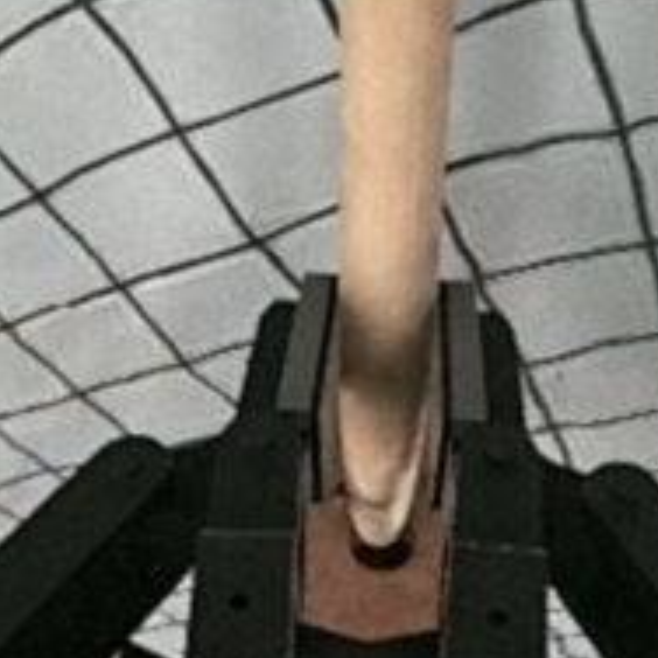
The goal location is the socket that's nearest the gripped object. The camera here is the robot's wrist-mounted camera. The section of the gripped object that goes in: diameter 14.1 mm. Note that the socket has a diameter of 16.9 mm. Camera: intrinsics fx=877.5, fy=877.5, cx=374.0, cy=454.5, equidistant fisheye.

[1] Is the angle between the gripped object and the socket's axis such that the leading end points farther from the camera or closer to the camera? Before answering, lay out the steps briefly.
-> If it were straight, the gripped object would be seen about 28° from end-on
It's seen about 32° from end-on
Its back end leans 32 - 28 = 4° farther from the camera, so its leading end points closer to the camera
So: Closer
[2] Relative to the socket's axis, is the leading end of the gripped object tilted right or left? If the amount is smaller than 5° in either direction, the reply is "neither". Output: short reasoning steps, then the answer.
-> Leading end at (379,527)
50 mm back along its center line: (384,395)
If it were straight, that would be at (377,409)
The difference has a component of 7.7 px right
At about 5.06 px/mm, that's 7.7 / 5.06 = 1.5 mm
Its back end leans asin(1.5 / 50) = 2° that way, so its leading end points left
So: neither
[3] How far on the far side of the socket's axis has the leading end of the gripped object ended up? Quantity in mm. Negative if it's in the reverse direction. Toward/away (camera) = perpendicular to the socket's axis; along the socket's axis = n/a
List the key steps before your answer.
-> Leading end at (379,527), socket at (382,540)
Gap along the axis ≈ 2.4 mm
Pushed straight in, it lands at (379,532)
Its miss has a component of 8.3 px farther from the camera
Scale that way ≈ 3.61 px/mm
Offset = 8.3 / 3.61 = 2.3 mm
So: 2.3
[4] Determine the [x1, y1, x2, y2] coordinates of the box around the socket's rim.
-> [347, 510, 416, 571]
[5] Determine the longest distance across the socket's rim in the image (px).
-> 69
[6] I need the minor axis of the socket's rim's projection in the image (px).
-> 61
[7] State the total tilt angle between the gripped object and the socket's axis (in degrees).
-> 4
